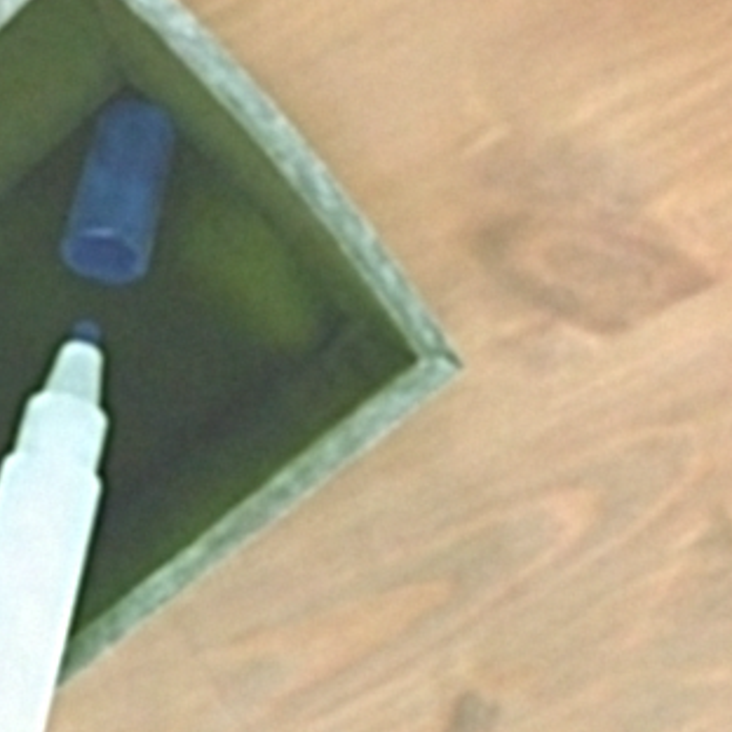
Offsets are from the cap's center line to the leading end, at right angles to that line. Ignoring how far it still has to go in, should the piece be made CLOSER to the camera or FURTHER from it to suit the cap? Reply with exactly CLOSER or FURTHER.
FURTHER
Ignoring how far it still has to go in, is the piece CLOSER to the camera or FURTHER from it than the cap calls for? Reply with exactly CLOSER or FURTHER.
CLOSER
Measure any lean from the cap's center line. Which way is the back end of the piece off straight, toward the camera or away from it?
Toward the camera, by 3°.
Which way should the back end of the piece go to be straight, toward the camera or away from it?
Away from the camera, by 3°.
